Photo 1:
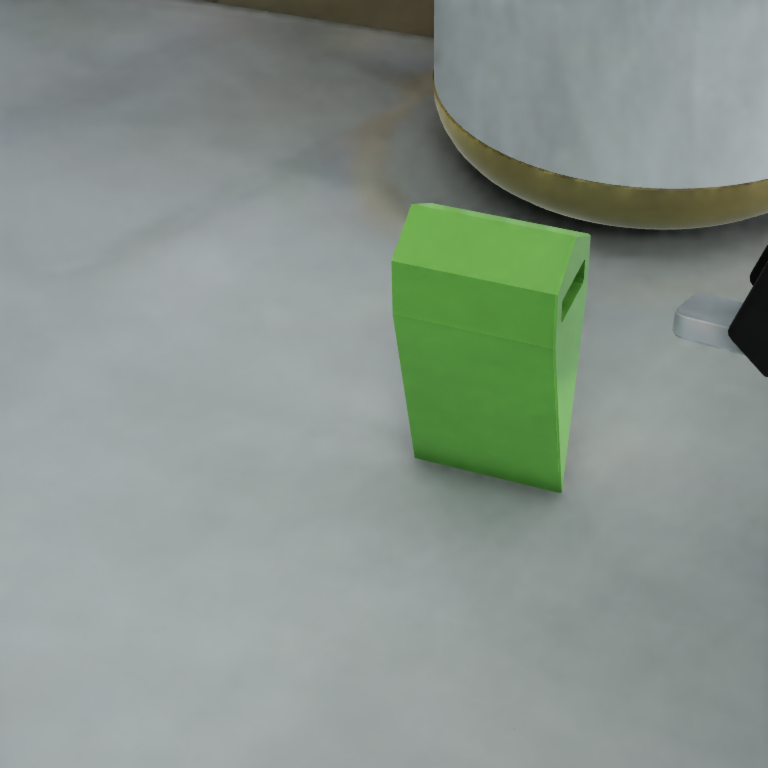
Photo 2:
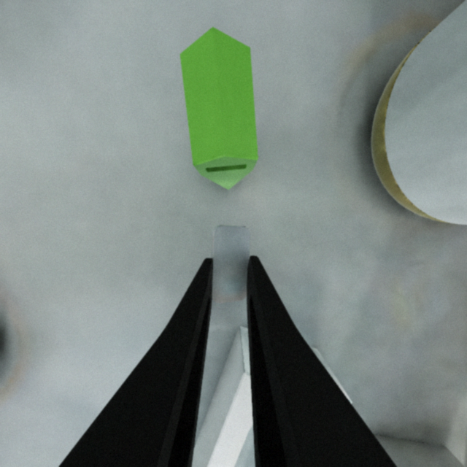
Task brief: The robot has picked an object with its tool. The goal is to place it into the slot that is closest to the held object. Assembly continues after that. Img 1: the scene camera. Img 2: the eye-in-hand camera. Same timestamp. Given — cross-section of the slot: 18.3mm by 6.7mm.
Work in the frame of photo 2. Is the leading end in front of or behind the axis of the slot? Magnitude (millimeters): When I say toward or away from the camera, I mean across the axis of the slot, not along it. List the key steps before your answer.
Photo 2: leading end at [231, 225], slot at [226, 168]
Photo 1: leading end at [682, 313], slot at [573, 291]
Let g be the gap along the axis, d the offset away from photo 2's camera, and s the offset to the right in photo 2
s ≈ -0.1 mm
In photo 2 it looks 24.9 mm out along the axis: 0.96 g + 0.27 d = 24.9
In photo 1 it looks -0.1 mm across the axis (down is positive): 0.81 d - 0.59 s = -0.1
Solving: g = 26.0 mm, d = -0.2 mm
=> 0.2 mm in front

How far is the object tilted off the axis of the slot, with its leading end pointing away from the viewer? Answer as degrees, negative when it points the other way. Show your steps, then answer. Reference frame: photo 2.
If it were straight, the object would be seen about 94° from end-on
It's seen about 91° from end-on
Its tail end leans 94 - 91 = 3° toward the viewer, so its leading end points away from the viewer
=> 3

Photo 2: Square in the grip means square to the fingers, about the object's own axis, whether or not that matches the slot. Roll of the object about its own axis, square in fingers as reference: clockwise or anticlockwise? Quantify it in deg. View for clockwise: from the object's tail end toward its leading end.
15° clockwise

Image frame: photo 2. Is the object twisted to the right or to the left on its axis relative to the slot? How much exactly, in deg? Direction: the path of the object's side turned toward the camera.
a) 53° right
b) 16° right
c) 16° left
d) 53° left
b

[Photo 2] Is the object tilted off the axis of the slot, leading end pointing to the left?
No

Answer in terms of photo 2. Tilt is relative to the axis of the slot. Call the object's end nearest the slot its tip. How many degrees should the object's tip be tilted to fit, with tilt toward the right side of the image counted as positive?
-8°
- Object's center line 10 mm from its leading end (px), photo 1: [723, 323]
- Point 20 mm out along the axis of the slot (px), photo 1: [656, 308]
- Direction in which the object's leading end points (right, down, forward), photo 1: [-0.87, -0.25, 0.42]
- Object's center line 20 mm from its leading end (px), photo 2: [229, 267]
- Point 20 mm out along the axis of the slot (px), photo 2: [230, 212]
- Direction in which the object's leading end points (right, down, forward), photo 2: [0.04, -1.00, -0.07]
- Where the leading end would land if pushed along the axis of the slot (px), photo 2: [226, 168]
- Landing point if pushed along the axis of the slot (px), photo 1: [573, 290]

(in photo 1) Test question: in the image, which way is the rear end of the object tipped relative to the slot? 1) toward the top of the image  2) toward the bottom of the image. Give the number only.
2

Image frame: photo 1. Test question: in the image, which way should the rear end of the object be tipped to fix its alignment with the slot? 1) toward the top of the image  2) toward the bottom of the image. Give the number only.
1
